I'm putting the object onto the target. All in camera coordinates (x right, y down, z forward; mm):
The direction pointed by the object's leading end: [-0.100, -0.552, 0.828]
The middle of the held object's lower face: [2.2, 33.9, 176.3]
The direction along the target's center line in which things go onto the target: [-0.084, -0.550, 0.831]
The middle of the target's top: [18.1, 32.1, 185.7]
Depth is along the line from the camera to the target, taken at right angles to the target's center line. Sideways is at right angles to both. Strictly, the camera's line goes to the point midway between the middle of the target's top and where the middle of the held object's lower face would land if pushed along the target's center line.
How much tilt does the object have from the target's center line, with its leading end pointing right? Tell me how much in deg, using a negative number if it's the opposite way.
-1
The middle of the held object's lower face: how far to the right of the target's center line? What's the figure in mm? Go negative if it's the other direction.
-15.8
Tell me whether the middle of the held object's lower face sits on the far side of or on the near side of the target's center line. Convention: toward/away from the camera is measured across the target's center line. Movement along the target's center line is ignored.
Near side
